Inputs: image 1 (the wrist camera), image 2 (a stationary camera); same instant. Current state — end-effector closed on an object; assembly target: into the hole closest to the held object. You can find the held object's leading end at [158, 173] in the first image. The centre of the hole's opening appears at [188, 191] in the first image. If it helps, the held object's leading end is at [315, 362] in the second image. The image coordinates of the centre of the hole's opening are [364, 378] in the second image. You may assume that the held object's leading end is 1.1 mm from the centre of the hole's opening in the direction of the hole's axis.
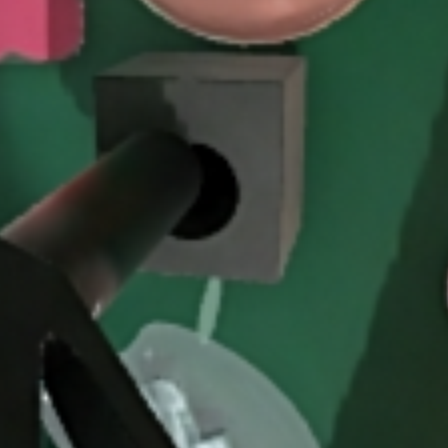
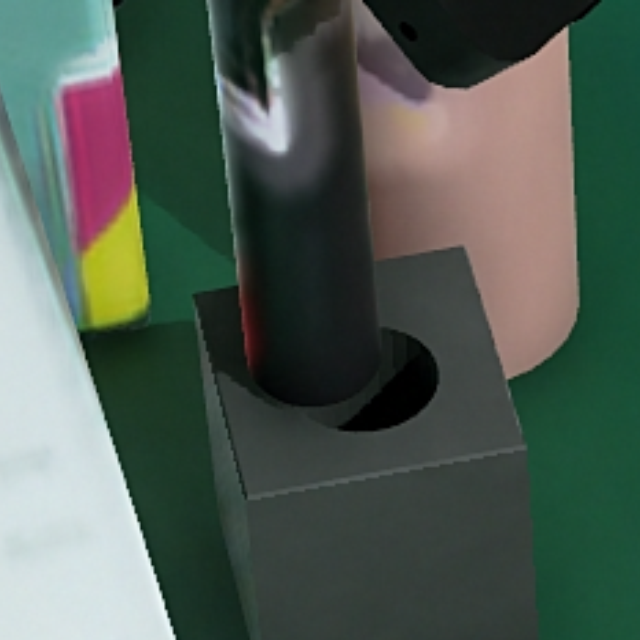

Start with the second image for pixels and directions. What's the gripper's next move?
Move the object 6.5 mm right and 3.0 mm to the near side. Then slide it straight in.
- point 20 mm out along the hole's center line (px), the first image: [166, 217]
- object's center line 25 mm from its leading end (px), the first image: [126, 203]
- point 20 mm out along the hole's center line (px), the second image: [354, 274]
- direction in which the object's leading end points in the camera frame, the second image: [0.02, 0.69, 0.72]
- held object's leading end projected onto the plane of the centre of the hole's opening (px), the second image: [315, 368]
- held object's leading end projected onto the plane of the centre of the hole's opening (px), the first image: [159, 171]

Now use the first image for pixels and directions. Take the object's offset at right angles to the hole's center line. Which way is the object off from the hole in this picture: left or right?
left

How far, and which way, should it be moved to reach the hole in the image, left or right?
6.2 mm right
